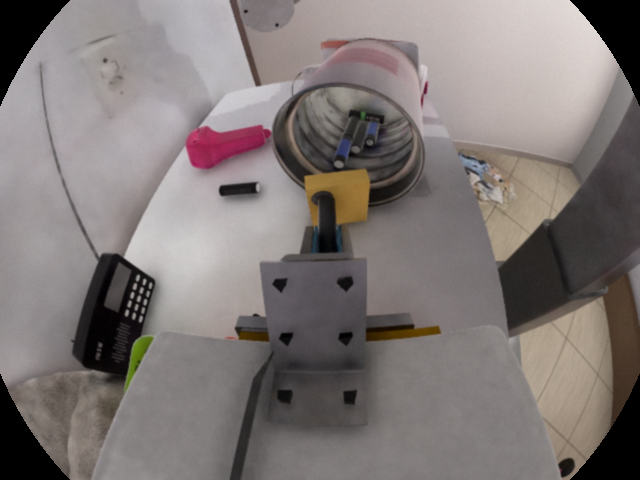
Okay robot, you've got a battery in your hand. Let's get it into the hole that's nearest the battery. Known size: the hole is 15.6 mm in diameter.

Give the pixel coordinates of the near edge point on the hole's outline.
x=321, y=192

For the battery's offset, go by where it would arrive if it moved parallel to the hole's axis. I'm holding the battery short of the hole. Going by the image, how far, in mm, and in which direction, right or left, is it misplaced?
3.5 mm, right

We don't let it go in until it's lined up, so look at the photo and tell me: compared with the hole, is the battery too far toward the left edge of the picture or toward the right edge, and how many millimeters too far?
Toward the right edge, 3.5 mm

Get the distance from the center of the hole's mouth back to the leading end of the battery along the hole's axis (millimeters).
0.6 mm

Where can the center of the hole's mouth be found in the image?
x=322, y=198

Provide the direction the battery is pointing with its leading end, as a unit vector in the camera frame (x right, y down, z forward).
[-0.01, -0.91, 0.42]

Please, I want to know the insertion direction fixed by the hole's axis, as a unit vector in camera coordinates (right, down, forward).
[-0.08, -0.84, 0.53]

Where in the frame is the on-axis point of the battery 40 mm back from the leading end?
x=327, y=243

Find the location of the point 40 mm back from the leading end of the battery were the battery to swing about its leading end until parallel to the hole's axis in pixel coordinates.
x=332, y=240

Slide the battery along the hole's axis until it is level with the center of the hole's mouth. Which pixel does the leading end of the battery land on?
x=326, y=198

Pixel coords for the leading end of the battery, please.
x=326, y=199

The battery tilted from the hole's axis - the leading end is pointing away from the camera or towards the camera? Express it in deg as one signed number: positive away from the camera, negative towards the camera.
-7

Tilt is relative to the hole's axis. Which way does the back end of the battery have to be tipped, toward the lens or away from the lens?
Toward the lens

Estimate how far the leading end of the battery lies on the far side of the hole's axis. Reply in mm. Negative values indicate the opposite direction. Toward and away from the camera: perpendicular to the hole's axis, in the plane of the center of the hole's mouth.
0.4

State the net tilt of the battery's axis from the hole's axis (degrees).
9°
